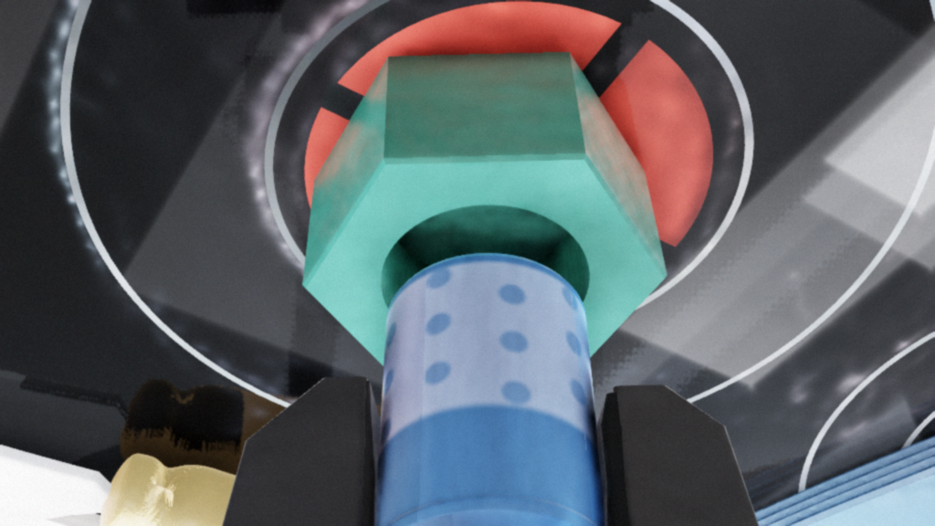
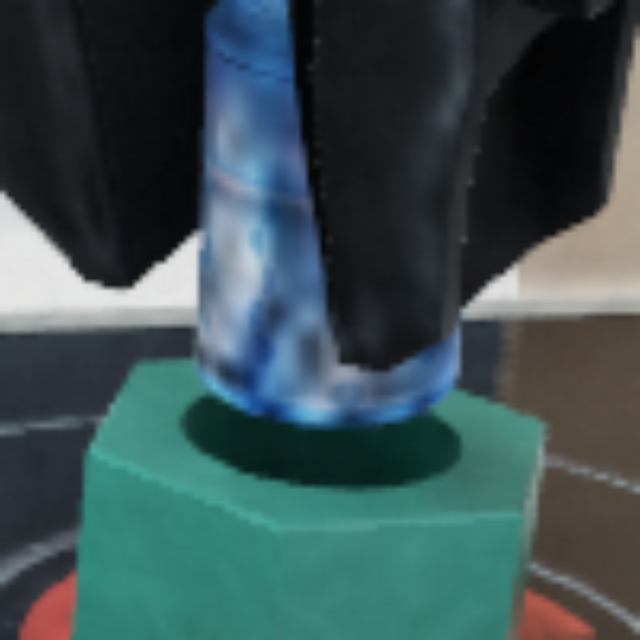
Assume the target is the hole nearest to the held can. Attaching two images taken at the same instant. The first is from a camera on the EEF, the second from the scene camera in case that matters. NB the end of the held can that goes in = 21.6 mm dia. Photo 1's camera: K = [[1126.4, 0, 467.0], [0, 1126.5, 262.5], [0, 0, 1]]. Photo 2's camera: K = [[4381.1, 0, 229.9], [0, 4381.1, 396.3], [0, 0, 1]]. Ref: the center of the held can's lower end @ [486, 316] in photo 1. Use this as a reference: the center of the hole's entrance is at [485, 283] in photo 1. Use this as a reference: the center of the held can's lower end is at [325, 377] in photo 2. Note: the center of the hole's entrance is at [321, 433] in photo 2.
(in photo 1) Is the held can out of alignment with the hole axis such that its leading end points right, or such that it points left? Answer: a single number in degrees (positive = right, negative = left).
1.4
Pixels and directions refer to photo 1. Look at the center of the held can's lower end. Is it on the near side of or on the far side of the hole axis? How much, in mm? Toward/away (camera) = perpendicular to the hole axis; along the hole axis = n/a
Far side, 0.1 mm
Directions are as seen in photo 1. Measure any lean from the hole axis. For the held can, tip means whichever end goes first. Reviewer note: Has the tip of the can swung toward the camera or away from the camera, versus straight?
The tip has swung 2.9° toward the camera.
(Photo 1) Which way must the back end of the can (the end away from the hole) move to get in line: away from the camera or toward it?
Toward it
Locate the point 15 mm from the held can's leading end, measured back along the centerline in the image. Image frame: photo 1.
[488, 431]
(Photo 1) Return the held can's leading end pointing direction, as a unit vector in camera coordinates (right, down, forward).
[0.00, -0.73, 0.68]
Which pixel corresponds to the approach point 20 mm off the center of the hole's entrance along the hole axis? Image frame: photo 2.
[345, 205]
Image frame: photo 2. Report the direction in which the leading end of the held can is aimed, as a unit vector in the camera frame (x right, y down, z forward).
[-0.04, 0.92, 0.39]
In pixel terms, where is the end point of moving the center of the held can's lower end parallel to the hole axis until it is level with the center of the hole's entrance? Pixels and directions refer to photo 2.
[319, 433]
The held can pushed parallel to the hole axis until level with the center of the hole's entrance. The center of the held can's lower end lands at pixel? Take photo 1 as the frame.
[484, 284]
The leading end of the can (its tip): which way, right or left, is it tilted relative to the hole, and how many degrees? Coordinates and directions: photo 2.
Right, 2.8°
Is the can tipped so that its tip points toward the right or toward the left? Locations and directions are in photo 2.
Its tip points toward the right.
